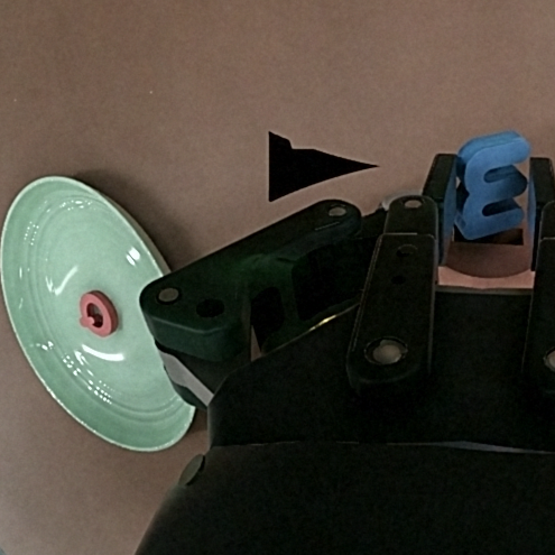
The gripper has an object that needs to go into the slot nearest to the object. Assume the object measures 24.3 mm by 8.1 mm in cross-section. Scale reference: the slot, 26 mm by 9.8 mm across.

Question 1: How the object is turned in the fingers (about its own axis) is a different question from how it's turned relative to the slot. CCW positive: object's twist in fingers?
+27°
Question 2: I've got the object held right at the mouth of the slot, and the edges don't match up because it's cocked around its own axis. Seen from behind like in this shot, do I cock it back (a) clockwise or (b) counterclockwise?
a
